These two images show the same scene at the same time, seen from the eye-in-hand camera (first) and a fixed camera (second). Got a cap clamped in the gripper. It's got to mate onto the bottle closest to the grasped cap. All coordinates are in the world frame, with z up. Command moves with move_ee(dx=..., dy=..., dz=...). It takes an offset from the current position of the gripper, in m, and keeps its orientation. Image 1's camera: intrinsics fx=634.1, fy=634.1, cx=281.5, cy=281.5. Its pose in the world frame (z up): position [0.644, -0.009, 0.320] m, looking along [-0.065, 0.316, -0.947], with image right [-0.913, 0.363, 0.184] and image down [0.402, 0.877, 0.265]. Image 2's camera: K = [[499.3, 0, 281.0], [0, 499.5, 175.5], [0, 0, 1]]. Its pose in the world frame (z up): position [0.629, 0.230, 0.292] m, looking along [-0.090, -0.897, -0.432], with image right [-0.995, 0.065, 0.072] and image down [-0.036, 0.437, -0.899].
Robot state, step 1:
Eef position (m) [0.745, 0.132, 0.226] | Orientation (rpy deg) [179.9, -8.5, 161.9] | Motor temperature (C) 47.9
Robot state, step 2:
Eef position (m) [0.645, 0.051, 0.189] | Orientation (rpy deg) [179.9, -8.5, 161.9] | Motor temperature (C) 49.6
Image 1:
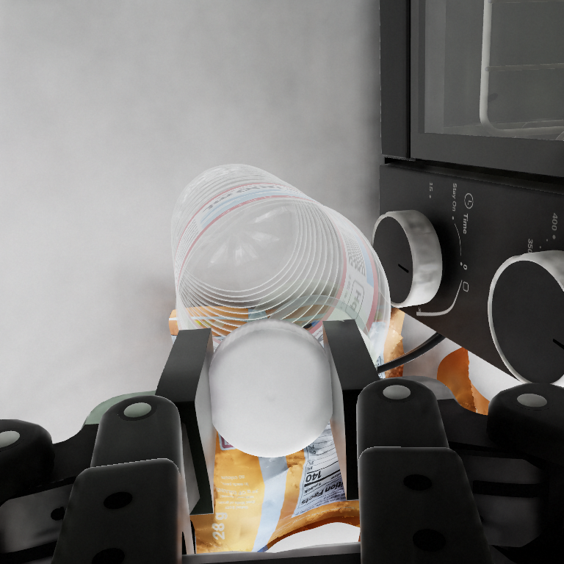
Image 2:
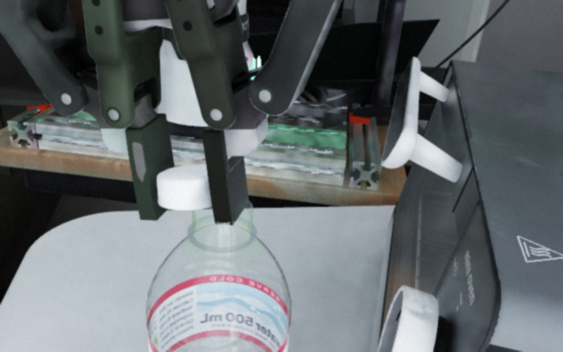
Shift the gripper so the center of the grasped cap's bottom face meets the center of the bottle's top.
move_ee(dx=-0.012, dy=0.004, dz=-0.012)
